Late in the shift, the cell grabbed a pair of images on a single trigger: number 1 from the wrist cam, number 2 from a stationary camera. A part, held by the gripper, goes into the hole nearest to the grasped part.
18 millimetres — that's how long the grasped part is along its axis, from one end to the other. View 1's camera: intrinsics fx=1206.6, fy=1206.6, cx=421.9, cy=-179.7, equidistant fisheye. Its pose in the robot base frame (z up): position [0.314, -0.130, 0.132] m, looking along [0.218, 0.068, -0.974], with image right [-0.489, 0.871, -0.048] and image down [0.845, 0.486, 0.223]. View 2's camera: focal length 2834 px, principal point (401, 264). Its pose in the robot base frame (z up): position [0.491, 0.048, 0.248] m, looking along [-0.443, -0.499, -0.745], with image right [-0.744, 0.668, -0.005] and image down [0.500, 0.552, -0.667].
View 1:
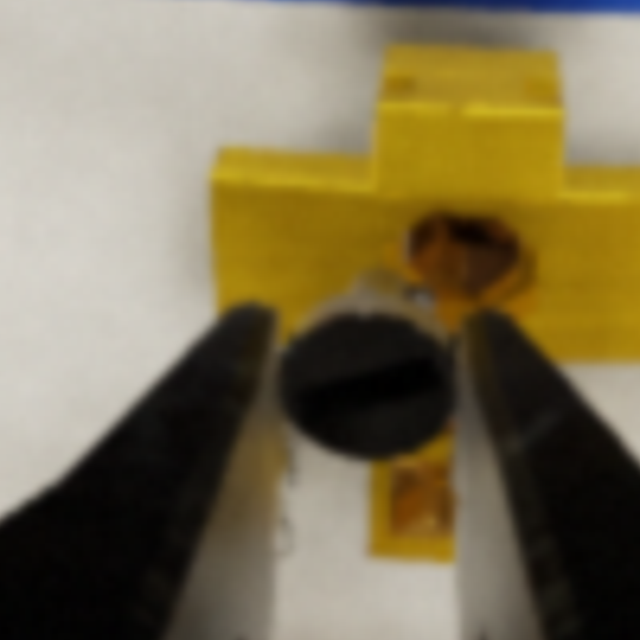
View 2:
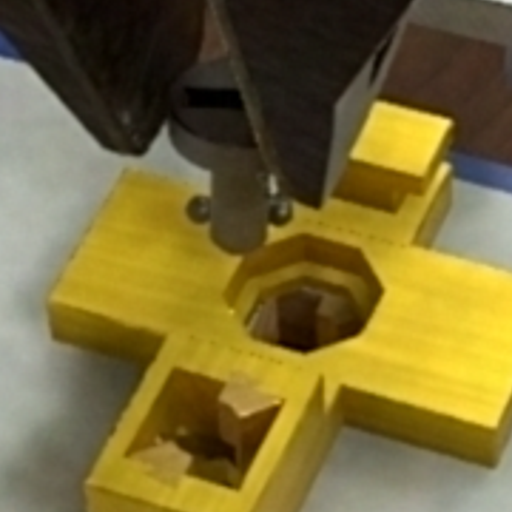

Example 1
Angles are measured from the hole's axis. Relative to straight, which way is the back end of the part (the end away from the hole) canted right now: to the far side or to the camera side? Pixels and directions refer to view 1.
Camera side
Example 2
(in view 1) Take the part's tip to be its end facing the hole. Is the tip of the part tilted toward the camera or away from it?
away
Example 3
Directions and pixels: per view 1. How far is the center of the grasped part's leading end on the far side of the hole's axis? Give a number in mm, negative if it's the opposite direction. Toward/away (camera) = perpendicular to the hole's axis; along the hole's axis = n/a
-0.6
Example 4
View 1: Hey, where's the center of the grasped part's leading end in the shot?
(381, 290)
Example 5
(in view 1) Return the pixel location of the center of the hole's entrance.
(460, 280)
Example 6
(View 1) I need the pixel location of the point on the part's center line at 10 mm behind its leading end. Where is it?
(374, 341)
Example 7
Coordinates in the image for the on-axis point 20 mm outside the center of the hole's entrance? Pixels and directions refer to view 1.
(454, 415)
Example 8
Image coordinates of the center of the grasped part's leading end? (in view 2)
(238, 244)
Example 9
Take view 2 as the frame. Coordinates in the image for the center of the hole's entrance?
(303, 292)
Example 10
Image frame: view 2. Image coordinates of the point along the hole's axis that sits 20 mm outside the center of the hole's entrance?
(297, 153)
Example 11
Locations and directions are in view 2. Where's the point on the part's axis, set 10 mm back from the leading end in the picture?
(241, 166)
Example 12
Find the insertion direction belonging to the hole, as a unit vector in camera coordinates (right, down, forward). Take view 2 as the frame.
[0.00, 0.67, 0.74]
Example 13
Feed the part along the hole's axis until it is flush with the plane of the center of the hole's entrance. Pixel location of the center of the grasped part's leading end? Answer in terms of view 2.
(239, 268)
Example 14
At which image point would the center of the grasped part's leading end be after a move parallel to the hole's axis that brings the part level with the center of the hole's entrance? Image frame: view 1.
(384, 269)
